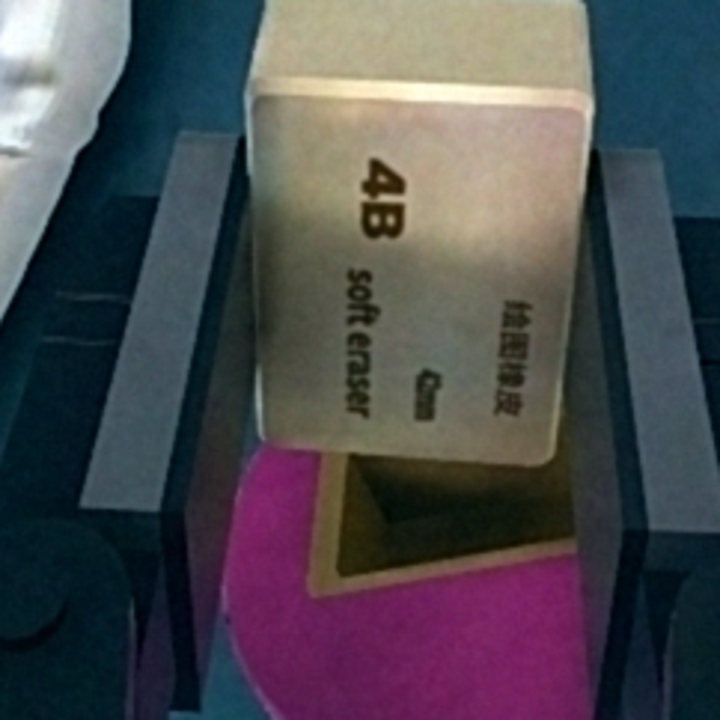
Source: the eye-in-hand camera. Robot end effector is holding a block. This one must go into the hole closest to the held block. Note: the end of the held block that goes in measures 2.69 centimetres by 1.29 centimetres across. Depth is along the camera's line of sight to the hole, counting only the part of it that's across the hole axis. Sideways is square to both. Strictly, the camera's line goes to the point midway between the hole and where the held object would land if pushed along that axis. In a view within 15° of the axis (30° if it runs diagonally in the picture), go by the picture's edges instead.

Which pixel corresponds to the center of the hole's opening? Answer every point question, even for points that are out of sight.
[473, 488]

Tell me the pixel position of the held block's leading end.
[410, 405]

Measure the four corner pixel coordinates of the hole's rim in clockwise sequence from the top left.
[347, 451], [605, 401], [615, 529], [335, 579]

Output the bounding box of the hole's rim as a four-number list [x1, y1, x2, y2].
[335, 401, 615, 579]

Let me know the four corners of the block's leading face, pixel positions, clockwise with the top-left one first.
[278, 343], [549, 358], [553, 473], [259, 457]

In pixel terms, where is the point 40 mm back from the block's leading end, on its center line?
[415, 73]

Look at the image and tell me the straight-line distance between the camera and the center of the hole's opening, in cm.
16.5 cm

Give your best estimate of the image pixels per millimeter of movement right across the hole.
9.9

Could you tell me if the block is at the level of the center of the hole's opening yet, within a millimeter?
no

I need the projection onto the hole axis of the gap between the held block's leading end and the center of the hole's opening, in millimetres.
18.9 mm

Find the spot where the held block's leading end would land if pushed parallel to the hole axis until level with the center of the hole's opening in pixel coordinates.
[473, 528]

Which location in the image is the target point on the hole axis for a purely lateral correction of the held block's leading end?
[411, 366]

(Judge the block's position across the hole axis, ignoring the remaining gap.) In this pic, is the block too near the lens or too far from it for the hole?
Too near

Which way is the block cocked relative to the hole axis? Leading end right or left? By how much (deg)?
left, 18 deg

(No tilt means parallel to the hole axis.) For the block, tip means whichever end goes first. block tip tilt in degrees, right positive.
-18

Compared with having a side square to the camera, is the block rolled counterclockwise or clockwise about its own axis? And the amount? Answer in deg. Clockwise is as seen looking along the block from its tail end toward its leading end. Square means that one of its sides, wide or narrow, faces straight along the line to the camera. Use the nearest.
clockwise, 2 deg

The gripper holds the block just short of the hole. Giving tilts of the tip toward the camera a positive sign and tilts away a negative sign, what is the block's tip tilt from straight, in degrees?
-9°

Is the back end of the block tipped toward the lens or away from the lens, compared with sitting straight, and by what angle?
Toward the lens, 9°
